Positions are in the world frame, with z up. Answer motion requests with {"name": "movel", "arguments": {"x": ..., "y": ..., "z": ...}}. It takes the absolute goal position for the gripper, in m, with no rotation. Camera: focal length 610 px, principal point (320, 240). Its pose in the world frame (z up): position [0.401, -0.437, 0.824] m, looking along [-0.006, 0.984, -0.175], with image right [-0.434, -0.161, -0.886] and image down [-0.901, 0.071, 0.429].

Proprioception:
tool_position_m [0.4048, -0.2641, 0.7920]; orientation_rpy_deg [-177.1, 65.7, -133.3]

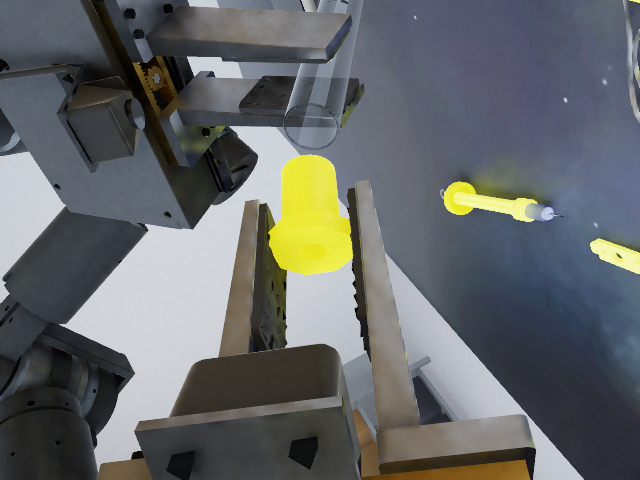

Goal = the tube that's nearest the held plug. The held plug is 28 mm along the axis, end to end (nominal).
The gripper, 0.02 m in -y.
{"name": "movel", "arguments": {"x": 0.4048, "y": -0.2841, "z": 0.7920}}
